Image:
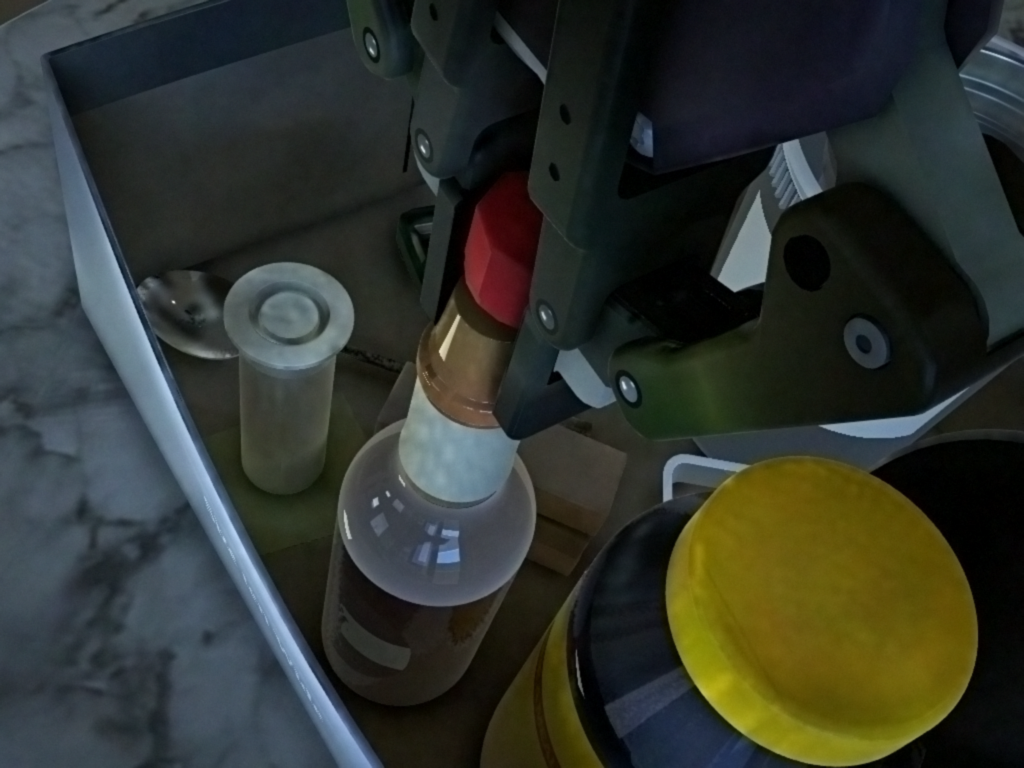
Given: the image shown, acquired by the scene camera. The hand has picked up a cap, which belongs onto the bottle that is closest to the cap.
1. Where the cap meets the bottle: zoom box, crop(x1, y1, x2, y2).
crop(400, 180, 640, 420)
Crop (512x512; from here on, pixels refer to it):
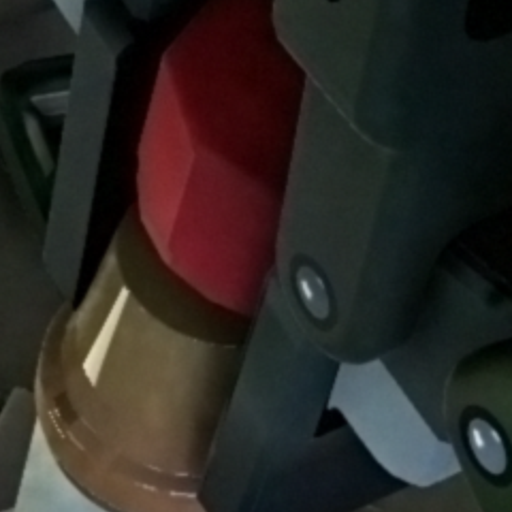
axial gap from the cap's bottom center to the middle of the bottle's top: 8 mm

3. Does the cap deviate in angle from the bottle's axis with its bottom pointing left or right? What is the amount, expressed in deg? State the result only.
1° left

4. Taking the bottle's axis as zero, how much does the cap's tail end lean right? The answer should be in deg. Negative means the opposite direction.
1
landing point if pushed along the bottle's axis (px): (259,265)
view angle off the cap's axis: 41°
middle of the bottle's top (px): (222,257)
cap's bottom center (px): (279,206)
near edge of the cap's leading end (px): (243,316)
